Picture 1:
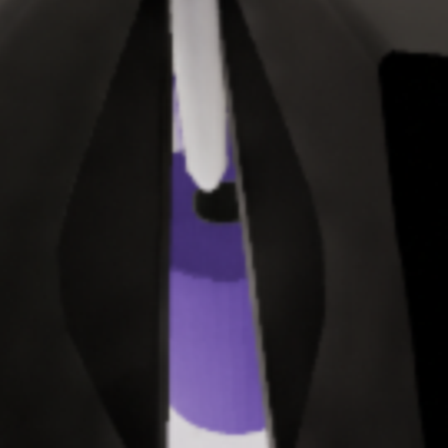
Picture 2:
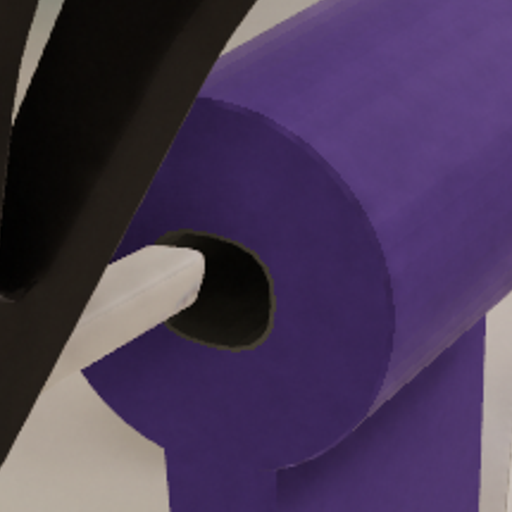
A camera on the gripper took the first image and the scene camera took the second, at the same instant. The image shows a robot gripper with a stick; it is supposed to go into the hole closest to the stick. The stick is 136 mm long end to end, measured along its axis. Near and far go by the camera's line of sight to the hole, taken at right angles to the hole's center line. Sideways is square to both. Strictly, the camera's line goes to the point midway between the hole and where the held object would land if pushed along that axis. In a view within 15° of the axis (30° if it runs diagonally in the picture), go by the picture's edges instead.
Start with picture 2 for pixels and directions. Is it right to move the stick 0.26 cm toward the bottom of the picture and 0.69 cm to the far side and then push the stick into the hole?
Not yet. Tilt the stick's tail end 3° toward the bottom of the picture and 3° to the far side, pivoting on its leading end. Then make that move, and push it straight in.

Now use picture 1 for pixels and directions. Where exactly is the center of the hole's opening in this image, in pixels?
[228, 201]

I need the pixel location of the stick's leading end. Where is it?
[208, 184]

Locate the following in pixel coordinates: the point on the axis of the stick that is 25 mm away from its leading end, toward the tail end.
[197, 40]

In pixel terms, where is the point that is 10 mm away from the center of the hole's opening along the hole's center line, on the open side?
[226, 152]

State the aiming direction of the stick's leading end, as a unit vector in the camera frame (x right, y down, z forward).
[0.06, 0.72, 0.69]

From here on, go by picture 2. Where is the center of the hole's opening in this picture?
[210, 290]

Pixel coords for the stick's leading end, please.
[191, 263]

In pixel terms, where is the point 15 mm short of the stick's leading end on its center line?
[92, 316]

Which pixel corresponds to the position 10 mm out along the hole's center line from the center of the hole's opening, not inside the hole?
[150, 333]

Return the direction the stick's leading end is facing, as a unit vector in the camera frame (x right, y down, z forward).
[0.42, -0.25, 0.87]

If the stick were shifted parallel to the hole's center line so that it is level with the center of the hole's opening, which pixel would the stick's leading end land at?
[249, 224]

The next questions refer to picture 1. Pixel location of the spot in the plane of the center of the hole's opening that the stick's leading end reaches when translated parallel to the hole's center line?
[211, 232]
